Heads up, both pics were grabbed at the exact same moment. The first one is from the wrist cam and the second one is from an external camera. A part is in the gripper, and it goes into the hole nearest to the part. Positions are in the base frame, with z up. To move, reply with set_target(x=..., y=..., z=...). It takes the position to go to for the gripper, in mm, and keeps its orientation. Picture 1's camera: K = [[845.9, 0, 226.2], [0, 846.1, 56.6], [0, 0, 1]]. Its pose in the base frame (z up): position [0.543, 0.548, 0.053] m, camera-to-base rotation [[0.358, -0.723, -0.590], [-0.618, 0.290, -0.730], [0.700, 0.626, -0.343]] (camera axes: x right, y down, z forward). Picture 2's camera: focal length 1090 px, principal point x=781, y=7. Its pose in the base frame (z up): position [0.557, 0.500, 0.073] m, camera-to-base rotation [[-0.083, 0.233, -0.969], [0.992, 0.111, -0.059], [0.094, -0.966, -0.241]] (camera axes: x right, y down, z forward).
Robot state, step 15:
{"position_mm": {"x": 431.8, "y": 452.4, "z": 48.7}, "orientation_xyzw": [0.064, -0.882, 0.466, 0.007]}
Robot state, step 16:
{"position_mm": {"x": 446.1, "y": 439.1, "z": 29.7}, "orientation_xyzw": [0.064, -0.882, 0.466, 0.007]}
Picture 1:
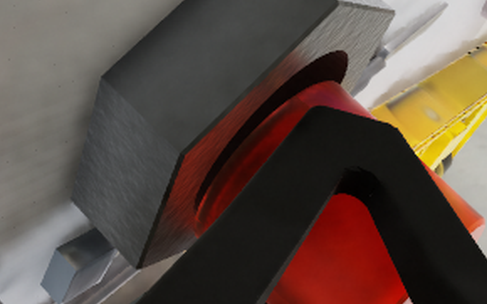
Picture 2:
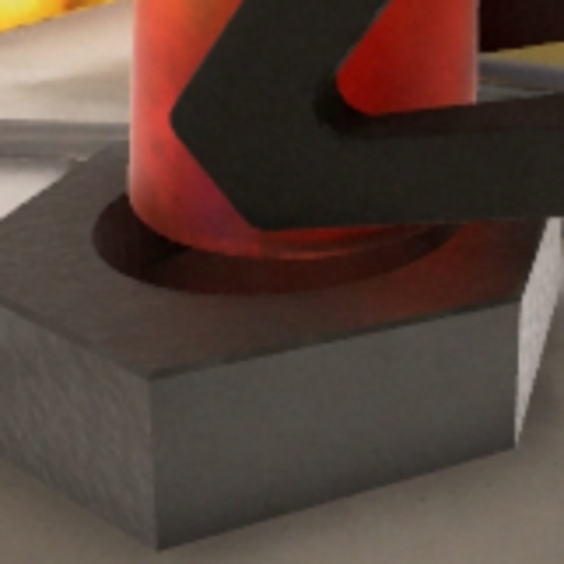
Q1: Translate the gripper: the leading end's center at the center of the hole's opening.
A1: set_target(x=451.5, y=439.7, z=27.8)

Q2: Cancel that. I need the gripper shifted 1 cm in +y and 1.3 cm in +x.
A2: set_target(x=459.1, y=449.1, z=29.7)

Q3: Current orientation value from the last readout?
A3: [0.064, -0.882, 0.466, 0.007]
